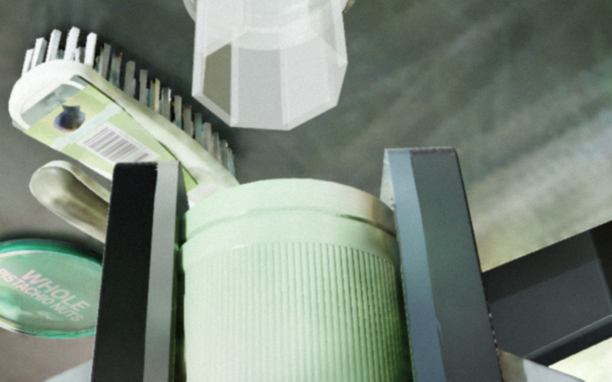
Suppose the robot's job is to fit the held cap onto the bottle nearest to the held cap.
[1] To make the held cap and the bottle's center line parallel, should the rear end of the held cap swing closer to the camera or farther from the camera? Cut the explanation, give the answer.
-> Closer
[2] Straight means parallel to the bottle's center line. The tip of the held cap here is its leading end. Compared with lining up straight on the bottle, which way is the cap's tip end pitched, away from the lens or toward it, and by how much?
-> Toward the lens, 6.1°
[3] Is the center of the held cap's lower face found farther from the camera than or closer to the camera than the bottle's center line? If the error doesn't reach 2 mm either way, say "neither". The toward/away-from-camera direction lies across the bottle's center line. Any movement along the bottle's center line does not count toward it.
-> neither
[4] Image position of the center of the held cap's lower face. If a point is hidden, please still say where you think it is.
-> (286, 236)
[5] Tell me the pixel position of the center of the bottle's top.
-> (267, 79)
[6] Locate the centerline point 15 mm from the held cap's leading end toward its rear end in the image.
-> (293, 367)
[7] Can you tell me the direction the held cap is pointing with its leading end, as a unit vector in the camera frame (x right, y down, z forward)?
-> [0.02, -0.80, 0.60]
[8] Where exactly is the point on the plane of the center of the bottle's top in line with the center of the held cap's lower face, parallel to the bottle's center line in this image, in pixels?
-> (280, 80)
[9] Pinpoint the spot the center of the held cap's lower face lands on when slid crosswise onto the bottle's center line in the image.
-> (272, 236)
